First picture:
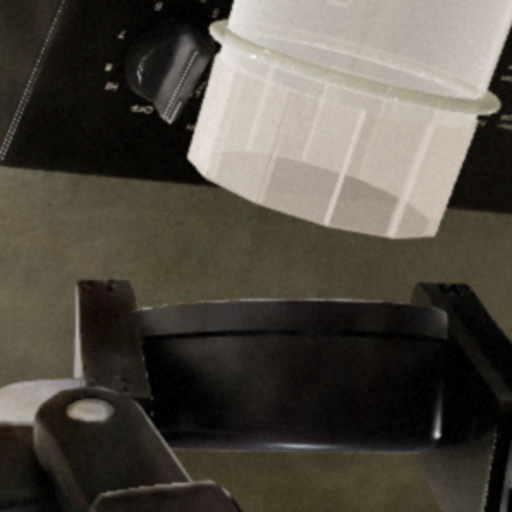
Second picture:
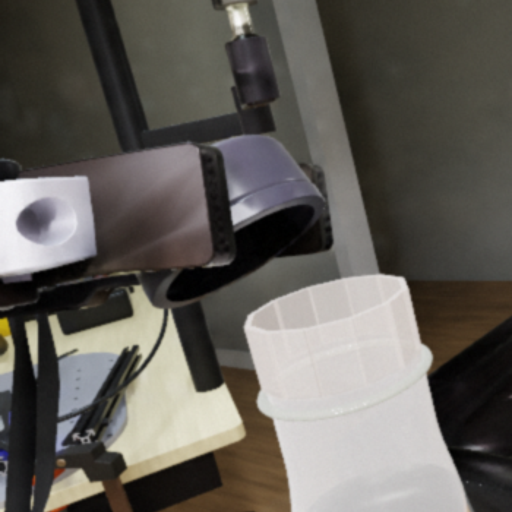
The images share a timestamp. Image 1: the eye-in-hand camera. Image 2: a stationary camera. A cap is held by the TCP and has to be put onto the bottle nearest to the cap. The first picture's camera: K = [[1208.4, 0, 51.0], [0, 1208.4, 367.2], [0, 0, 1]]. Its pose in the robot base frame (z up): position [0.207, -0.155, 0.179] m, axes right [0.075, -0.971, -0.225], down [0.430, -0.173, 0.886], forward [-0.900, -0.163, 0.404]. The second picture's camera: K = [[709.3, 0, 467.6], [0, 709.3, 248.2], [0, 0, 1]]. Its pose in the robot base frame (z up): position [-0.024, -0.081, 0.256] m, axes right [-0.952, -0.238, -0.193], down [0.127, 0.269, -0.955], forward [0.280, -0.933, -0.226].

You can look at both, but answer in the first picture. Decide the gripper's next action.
Tilt the cap's tail end 18 degrees left and 24 degrees farther from the camera, pivoting on its leading end. Move the cap 1.3 mm left and 14.6 mm farther from the camera. Then guide it straight on.
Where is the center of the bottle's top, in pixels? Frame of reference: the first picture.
(313, 189)
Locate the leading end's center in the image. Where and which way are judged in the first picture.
(281, 314)
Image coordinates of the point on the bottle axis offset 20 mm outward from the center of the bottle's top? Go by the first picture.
(269, 320)
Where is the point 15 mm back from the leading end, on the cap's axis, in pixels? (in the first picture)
(282, 428)
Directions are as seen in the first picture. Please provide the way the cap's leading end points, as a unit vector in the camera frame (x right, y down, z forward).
[0.01, -1.00, 0.04]
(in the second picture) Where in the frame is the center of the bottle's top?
(327, 301)
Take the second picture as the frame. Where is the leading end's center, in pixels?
(244, 254)
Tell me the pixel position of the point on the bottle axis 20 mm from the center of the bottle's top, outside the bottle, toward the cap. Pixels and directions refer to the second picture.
(304, 211)
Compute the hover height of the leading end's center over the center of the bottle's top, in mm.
13.6 mm
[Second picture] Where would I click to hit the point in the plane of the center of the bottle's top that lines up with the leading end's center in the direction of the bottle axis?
(260, 314)
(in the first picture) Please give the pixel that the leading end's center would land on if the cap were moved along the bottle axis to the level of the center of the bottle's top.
(314, 216)
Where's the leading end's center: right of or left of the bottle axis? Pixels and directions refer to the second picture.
left
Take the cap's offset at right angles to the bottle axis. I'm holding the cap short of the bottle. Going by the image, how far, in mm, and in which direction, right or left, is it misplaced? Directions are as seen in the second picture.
14.1 mm, left
